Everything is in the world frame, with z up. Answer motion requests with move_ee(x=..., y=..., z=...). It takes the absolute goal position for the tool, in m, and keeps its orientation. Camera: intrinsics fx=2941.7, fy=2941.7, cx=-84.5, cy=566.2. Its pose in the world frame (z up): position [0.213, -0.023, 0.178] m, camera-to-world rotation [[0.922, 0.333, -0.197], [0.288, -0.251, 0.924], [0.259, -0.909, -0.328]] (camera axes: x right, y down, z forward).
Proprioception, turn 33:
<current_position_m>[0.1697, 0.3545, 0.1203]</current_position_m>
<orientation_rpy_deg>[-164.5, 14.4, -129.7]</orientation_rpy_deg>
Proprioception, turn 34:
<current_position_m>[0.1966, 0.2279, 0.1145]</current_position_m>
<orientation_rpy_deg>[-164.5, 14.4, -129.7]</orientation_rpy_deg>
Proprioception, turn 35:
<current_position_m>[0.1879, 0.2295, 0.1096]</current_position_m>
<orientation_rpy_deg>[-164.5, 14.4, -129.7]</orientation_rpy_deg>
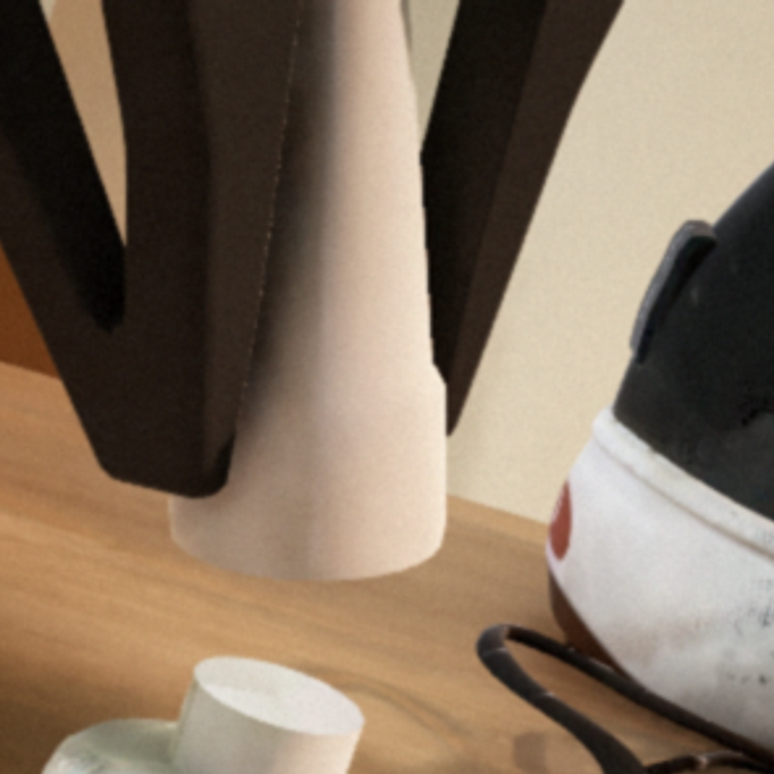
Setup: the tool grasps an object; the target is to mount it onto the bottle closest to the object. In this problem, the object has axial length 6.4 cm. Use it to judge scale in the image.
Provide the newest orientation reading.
[-164.5, 14.4, -129.7]

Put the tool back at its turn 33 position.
move_ee(x=0.1697, y=0.3545, z=0.1203)

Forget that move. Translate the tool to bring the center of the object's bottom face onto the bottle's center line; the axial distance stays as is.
move_ee(x=0.1902, y=0.2281, z=0.1096)

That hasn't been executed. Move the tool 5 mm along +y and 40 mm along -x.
move_ee(x=0.1479, y=0.2345, z=0.1096)
